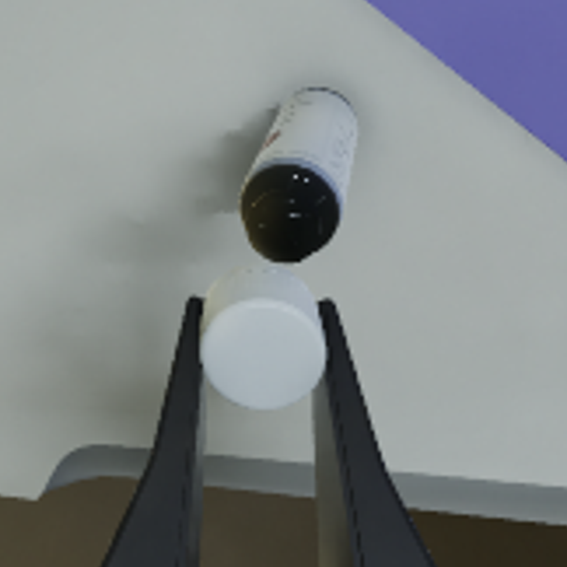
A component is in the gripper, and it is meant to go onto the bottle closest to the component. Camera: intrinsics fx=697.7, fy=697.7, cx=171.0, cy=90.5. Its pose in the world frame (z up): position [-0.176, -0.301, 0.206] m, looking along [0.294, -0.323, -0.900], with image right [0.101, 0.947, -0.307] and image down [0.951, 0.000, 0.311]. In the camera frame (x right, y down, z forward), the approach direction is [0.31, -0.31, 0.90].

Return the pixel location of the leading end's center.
(259, 314)
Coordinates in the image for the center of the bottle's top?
(281, 232)
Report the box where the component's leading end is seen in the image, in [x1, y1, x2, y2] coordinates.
[202, 262, 316, 364]
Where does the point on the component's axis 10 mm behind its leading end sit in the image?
(261, 345)
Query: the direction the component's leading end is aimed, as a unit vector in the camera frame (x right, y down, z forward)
[0.08, -0.23, 0.97]
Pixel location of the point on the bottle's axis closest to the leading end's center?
(257, 303)
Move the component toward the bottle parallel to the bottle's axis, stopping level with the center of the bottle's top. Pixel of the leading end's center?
(282, 241)
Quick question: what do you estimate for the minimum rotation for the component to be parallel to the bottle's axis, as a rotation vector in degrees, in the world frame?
[14, 4, 0]
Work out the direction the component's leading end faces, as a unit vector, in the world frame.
[0.08, -0.24, -0.97]
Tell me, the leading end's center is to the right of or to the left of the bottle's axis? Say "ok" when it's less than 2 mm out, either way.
ok
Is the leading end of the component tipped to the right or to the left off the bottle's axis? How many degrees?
Left, 12°
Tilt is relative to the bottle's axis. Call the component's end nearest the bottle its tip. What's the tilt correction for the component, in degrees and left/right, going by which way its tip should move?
12° right
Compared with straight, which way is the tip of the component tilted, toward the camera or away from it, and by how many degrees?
Away from the camera, 9°
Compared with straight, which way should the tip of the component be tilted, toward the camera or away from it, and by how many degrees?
Toward the camera, 9°
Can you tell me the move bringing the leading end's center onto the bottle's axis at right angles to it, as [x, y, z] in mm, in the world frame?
[-2.4, -0.1, 0.0]
